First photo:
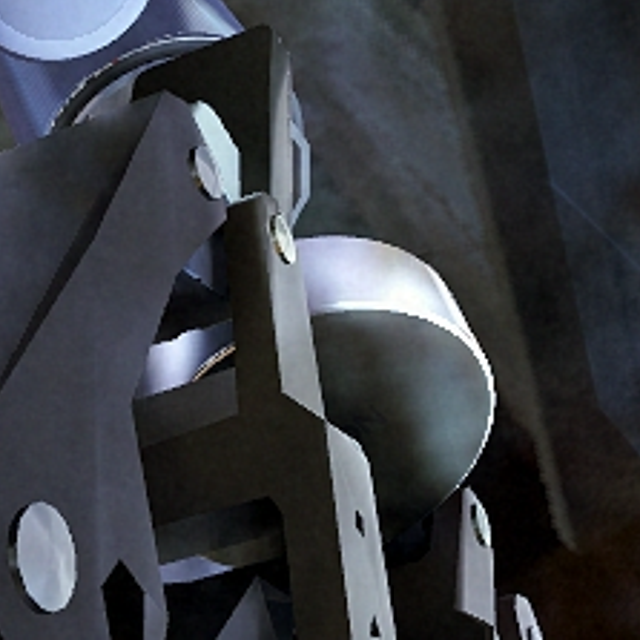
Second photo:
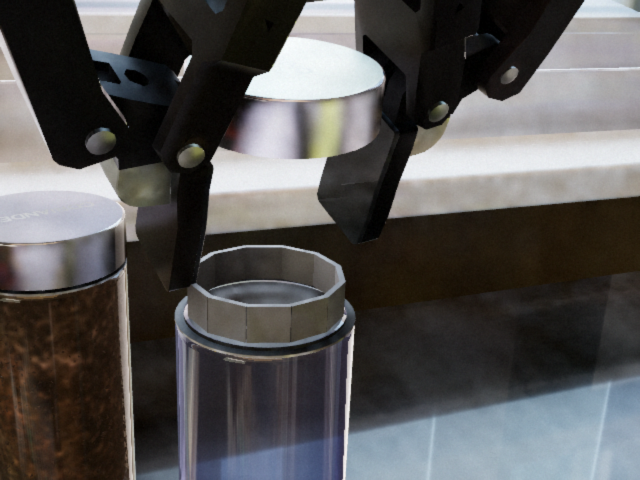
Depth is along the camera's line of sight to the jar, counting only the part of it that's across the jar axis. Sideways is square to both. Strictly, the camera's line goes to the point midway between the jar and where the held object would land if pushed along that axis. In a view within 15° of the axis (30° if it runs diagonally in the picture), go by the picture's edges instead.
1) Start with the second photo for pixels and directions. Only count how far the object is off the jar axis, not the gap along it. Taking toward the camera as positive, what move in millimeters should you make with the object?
1.2 mm

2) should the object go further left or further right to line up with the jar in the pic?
further left

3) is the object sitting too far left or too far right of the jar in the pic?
too far right

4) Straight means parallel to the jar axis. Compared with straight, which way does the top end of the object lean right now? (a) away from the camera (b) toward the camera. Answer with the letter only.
b

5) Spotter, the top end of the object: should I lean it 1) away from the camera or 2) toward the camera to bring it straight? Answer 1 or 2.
1
